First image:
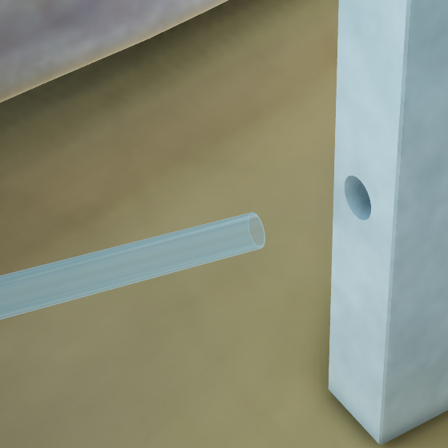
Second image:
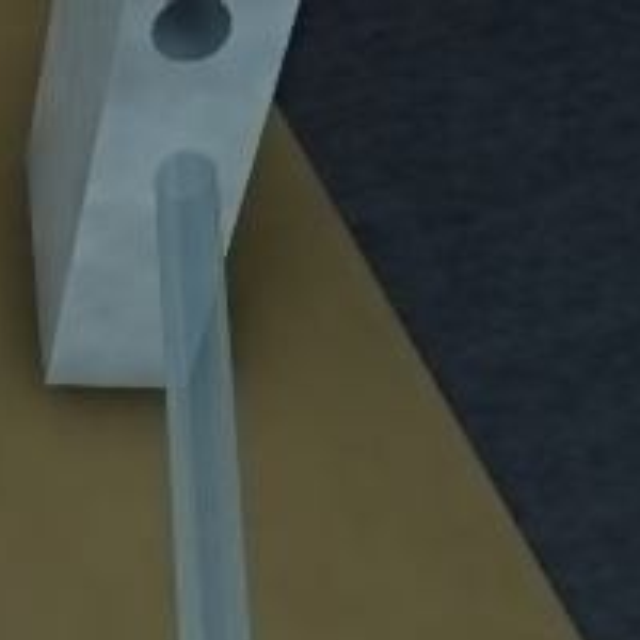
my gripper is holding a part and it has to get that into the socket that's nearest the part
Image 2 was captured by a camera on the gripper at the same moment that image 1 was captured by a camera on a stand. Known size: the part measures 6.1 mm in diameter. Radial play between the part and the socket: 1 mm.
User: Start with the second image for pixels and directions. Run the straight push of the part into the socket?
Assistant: Not yet. Swing the part's tail end 5° away from the camera, pivoting on its leading end. Shift the part 2 mm right. Then slide it straight in.
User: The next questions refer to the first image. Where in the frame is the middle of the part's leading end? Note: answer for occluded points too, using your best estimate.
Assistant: (256,230)
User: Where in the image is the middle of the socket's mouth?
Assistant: (357,197)
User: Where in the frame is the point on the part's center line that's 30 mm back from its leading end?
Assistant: (77,277)
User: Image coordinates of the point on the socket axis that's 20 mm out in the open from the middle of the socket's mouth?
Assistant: (255,236)
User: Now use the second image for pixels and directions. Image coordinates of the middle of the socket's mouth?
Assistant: (191,28)
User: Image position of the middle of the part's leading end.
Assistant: (186,175)
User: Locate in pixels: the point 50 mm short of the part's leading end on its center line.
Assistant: (210,568)
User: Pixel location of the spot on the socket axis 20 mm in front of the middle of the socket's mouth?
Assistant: (208,181)
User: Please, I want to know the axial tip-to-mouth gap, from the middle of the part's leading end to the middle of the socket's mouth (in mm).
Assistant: 19 mm
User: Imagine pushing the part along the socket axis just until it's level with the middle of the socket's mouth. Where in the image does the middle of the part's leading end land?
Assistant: (171,32)
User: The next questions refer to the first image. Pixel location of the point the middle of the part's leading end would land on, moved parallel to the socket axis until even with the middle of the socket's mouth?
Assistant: (351,194)
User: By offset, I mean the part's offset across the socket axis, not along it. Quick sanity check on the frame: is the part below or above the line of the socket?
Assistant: Above
